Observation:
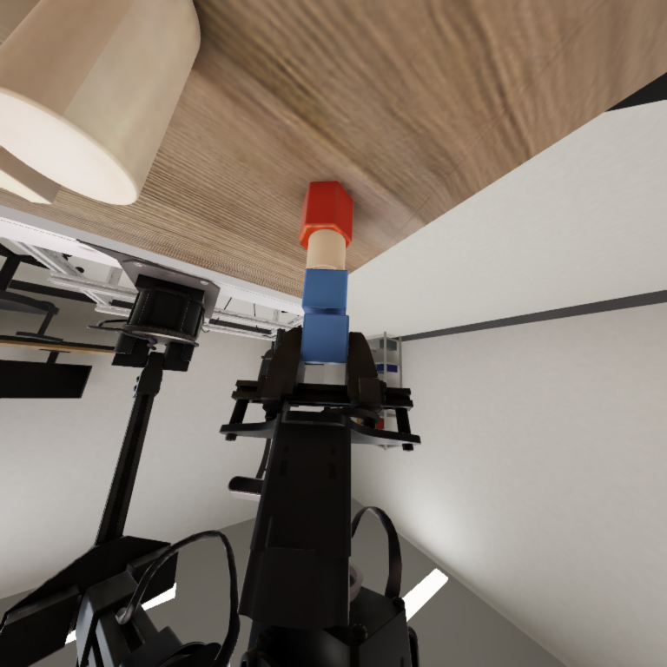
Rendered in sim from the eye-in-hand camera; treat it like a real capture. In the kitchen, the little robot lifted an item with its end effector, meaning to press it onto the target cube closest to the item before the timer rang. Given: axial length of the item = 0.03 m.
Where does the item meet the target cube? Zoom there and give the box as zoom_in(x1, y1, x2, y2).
zoom_in(260, 280, 360, 380)
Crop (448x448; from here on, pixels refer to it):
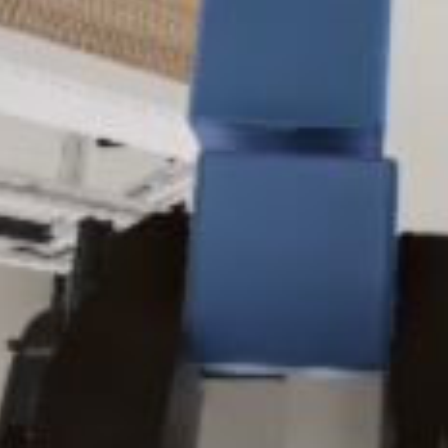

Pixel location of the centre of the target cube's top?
(290, 157)

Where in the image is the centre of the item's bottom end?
(300, 178)

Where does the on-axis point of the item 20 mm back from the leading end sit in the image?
(293, 304)

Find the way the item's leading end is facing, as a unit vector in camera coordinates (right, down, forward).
[0.05, -0.98, 0.20]

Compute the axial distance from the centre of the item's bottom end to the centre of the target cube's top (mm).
4.2

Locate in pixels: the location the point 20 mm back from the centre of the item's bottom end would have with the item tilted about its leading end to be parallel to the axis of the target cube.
(291, 303)

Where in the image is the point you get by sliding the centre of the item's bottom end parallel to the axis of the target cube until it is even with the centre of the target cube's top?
(302, 153)

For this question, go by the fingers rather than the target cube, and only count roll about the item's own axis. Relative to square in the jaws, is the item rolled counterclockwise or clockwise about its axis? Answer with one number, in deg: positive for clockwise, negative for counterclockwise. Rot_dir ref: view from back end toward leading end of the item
1.3

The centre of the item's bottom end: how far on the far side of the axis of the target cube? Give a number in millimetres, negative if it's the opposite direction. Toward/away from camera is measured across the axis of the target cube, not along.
-2.4

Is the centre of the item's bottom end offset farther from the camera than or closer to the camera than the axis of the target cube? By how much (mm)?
2.4 mm closer

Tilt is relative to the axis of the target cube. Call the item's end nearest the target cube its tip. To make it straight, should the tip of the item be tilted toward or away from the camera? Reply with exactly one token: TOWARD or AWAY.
AWAY

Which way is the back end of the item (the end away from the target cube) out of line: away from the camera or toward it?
Away from the camera

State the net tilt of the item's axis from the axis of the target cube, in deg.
2.4
